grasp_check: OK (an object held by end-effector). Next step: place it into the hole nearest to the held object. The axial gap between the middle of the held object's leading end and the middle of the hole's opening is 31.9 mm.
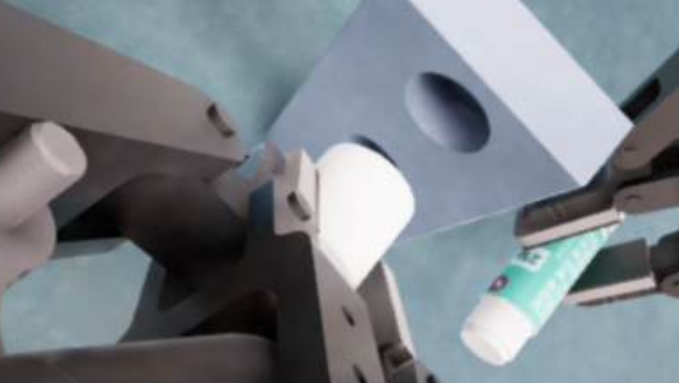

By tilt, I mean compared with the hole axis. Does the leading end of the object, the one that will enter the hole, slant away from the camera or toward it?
away

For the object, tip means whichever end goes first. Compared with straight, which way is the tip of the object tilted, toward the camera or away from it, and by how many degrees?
Away from the camera, 9°

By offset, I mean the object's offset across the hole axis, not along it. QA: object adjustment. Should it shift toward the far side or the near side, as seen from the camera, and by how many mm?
Far side, 4.0 mm

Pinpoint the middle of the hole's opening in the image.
[445, 114]

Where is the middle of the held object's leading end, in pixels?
[367, 186]

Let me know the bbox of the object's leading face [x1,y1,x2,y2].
[323, 142, 414, 226]

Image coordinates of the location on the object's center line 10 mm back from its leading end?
[343, 213]

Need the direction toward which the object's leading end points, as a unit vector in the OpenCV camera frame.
[0.60, -0.65, 0.46]

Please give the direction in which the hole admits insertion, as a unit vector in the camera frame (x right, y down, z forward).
[0.68, -0.67, 0.31]

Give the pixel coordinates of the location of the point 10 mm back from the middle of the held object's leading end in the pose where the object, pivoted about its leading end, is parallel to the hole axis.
[339, 214]

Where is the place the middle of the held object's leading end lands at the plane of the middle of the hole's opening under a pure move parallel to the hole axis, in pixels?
[447, 103]

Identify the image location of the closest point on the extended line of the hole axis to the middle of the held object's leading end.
[367, 195]
